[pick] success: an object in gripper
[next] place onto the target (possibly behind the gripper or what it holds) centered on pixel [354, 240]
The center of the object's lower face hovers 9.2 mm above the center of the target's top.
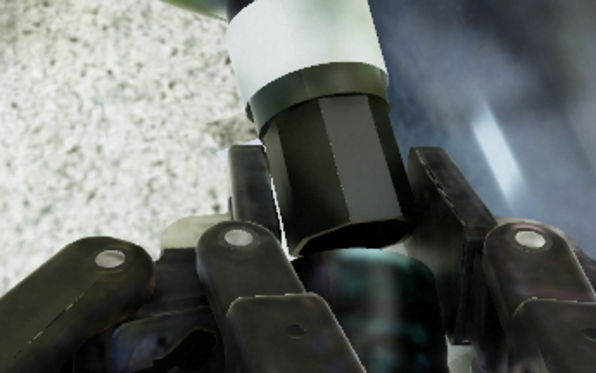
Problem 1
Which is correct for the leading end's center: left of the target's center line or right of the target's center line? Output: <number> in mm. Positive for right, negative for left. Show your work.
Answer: Leading end at (347,287), target at (354,240)
Gap along the axis ≈ 9.2 mm
Pushed straight on, it lands at (335,238)
Its miss has a component of 18.4 px left
Scale that way ≈ 5.32 px/mm
Offset = 18.4 / 5.32 = 3.5 mm
Answer: -3.5
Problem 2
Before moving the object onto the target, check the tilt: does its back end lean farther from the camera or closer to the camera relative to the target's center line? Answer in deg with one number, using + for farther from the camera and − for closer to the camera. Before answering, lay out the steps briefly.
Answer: If it were straight, the object would be seen about 78° from end-on
It's seen about 66° from end-on
Its back end leans 78 - 66 = 12° closer to the camera, so its leading end points farther from the camera
Answer: -12
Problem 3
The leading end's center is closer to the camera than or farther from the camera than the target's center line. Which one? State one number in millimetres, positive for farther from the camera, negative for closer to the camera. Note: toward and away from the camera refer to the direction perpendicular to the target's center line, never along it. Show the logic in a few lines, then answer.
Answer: Leading end at (347,287), target at (354,240)
Gap along the axis ≈ 9.2 mm
Pushed straight on, it lands at (335,238)
Its miss has a component of 6.9 px closer to the camera
Scale that way ≈ 1.45 px/mm
Offset = 6.9 / 1.45 = 4.8 mm
Answer: -4.8
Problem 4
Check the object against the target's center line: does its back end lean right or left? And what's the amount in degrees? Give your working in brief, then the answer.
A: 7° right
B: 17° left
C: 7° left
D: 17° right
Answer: Leading end at (347,287)
10 mm back along its center line: (353,341)
If it were straight, that would be at (362,343)
The difference has a component of 7.6 px left
At about 5.76 px/mm, that's 7.6 / 5.76 = 1.3 mm
Its back end leans asin(1.3 / 10) = 7° that way, so its leading end points right
Answer: C
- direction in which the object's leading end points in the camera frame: [0.01, -0.76, 0.65]
